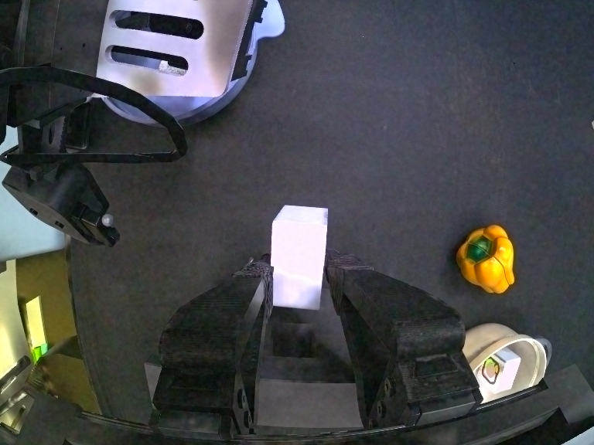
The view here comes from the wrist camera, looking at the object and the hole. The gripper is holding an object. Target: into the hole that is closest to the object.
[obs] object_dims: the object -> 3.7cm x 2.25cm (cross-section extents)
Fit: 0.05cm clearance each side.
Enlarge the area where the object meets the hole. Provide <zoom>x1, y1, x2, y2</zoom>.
<zoom>210, 175, 480, 445</zoom>
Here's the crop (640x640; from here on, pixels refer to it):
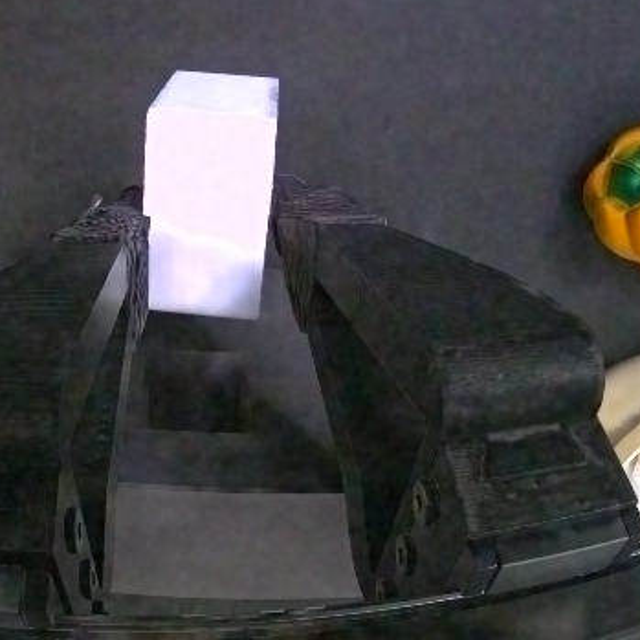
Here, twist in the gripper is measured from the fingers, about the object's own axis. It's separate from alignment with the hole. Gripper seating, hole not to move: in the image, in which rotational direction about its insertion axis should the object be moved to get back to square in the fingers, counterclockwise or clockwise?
Counterclockwise
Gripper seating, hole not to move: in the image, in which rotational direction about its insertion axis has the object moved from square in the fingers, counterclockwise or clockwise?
Clockwise
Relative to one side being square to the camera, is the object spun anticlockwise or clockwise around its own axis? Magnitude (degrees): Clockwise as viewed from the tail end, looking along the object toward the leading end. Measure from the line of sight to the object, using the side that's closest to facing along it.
4° clockwise
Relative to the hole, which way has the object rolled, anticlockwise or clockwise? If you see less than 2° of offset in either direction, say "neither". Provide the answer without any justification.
clockwise
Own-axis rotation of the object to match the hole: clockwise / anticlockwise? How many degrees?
5° anticlockwise
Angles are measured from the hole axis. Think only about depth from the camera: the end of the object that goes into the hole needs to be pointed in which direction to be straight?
Toward the camera
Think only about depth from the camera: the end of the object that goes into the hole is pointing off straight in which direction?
Away from the camera
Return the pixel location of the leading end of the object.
x=208, y=274
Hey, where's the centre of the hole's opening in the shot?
x=195, y=387
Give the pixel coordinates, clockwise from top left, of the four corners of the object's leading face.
x=169, y=234, x=263, y=242, x=257, y=324, x=140, y=312
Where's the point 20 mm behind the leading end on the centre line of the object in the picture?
x=214, y=184
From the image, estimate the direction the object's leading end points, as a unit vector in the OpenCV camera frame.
[-0.06, 0.97, 0.25]
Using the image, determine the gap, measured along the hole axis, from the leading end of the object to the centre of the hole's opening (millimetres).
27.7
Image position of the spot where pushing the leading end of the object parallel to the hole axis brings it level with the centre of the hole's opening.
x=202, y=391
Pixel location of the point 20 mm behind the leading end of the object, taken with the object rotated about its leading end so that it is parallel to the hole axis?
x=213, y=180
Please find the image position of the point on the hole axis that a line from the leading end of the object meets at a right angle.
x=201, y=271
